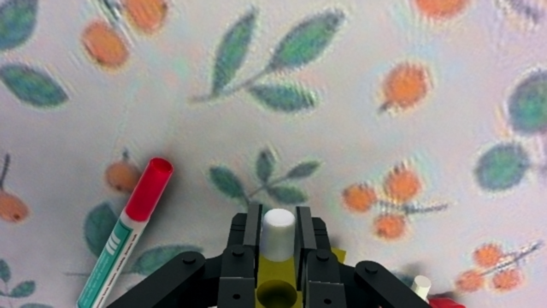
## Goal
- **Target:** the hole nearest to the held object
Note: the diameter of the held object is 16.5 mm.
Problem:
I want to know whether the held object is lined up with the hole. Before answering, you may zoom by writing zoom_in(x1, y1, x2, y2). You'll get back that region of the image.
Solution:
zoom_in(220, 168, 360, 308)
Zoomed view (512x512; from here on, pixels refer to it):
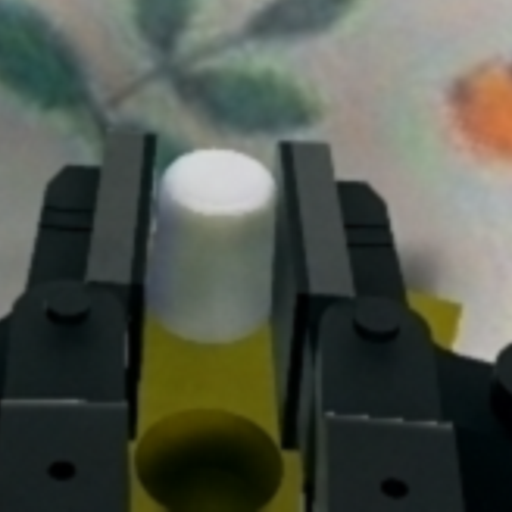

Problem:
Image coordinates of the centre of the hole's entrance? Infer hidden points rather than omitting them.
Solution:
(209, 462)

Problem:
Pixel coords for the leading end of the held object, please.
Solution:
(209, 299)

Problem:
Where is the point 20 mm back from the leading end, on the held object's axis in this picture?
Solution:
(219, 178)

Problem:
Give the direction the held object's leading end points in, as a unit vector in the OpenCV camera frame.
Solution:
[-0.05, 0.87, 0.50]

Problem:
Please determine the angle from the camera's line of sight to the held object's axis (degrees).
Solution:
48.1°

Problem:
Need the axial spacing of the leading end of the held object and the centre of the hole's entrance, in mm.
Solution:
33.2 mm

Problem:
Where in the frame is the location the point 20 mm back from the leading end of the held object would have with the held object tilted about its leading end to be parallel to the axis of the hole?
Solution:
(222, 175)

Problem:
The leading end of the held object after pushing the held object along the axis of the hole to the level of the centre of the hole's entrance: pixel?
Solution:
(192, 482)

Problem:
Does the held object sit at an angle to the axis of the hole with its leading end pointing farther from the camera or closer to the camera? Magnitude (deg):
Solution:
Farther, 1.6°

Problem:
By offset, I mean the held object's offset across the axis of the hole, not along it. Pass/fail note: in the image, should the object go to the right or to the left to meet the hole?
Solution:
To the right

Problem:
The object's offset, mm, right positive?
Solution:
-2.1 mm

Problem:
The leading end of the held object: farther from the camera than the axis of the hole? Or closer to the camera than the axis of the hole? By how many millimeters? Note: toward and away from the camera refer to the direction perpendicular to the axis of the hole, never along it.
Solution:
Closer, 4.0 mm

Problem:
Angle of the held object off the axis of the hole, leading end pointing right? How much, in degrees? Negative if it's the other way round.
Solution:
0.9
